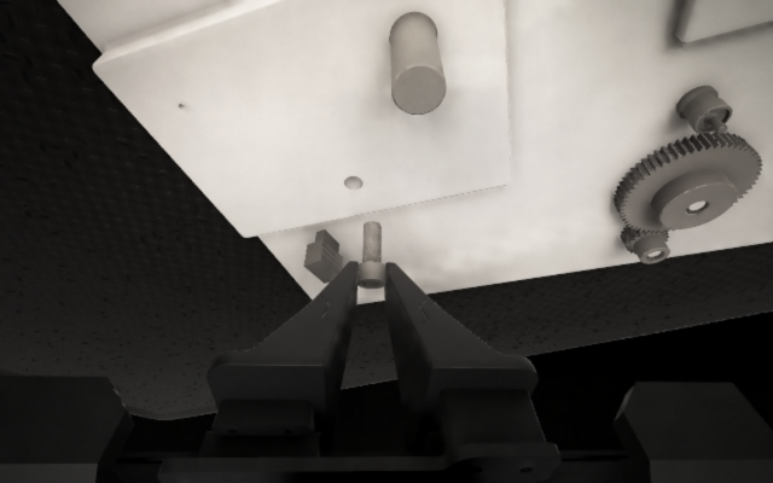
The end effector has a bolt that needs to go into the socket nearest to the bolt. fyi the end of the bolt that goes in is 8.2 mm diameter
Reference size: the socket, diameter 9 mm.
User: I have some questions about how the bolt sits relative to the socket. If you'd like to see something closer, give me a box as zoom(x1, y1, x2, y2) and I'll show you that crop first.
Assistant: zoom(290, 130, 460, 300)
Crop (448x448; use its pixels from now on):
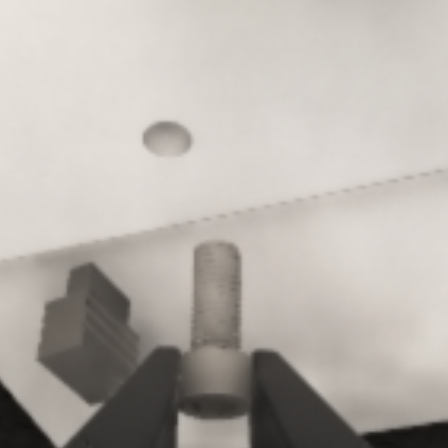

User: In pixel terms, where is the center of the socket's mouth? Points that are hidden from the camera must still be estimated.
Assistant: [167, 140]

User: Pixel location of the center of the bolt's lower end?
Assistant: [217, 252]

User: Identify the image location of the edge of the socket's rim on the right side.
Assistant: [191, 142]

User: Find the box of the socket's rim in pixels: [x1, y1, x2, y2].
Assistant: [143, 122, 191, 158]

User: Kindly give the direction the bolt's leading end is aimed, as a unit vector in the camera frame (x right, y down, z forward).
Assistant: [0.00, -0.90, 0.44]

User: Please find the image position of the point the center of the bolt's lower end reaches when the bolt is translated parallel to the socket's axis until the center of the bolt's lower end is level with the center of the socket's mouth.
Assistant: [219, 151]

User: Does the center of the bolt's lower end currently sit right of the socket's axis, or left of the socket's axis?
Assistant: right

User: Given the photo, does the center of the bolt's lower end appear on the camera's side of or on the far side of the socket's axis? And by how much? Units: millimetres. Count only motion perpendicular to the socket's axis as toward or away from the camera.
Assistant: far side, 1.9 mm

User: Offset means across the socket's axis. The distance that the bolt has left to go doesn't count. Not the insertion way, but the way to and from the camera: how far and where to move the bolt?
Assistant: 1.9 mm closer to the camera

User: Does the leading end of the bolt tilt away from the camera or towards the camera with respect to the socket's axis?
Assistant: towards

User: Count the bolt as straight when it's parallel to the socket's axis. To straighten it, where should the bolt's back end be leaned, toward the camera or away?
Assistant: It should be leaned toward the camera.

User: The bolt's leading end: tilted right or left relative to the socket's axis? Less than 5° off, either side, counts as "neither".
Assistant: neither

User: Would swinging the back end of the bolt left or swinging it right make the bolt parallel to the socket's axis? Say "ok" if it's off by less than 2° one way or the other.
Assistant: ok
